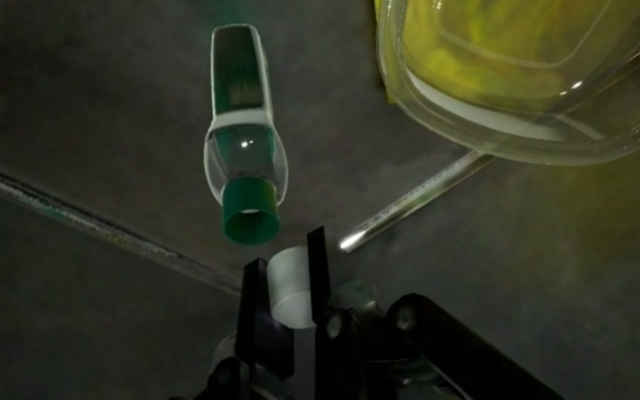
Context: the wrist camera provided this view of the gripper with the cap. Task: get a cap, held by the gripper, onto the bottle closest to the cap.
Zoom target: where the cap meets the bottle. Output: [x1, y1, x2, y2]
[140, 110, 380, 350]
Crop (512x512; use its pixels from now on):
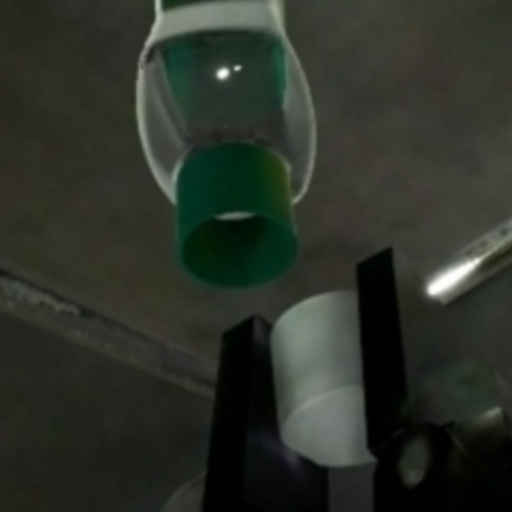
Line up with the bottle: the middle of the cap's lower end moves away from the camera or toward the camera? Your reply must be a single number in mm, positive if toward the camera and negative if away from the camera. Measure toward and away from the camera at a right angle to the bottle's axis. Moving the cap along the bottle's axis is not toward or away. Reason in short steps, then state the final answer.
Leading end at [337, 333], bottle at [237, 250]
Gap along the axis ≈ 11.8 mm
Pushed straight on, it lands at [329, 280]
Its miss has a component of 40.2 px away from the camera
Scale that way ≈ 3.75 px/mm
Offset = 40.2 / 3.75 = 10.7 mm
Answer: 10.7
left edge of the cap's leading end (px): [270, 342]
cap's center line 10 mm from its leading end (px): [345, 383]
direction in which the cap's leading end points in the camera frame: [-0.17, -0.69, 0.71]
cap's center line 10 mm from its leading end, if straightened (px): [345, 383]
